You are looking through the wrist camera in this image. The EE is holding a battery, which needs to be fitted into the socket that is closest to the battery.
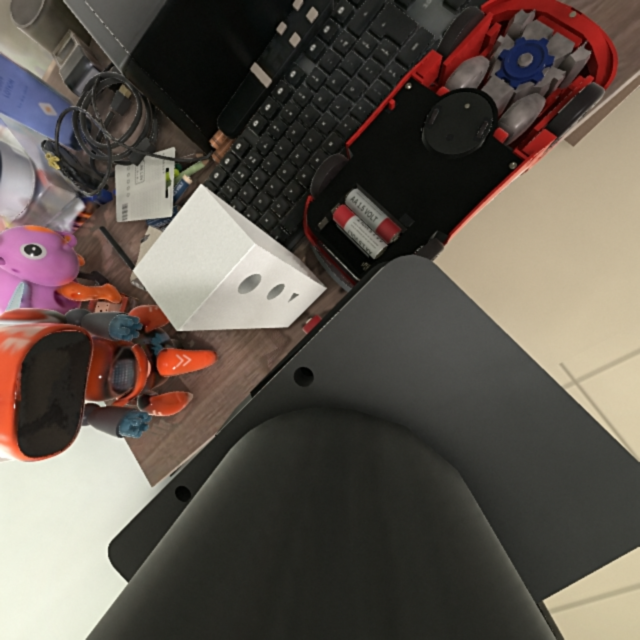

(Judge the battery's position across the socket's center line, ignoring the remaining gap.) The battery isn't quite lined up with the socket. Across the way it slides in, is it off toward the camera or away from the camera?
toward

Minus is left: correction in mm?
-3.8 mm

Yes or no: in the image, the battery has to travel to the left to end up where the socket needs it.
Yes

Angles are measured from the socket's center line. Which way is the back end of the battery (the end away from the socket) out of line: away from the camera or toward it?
Away from the camera
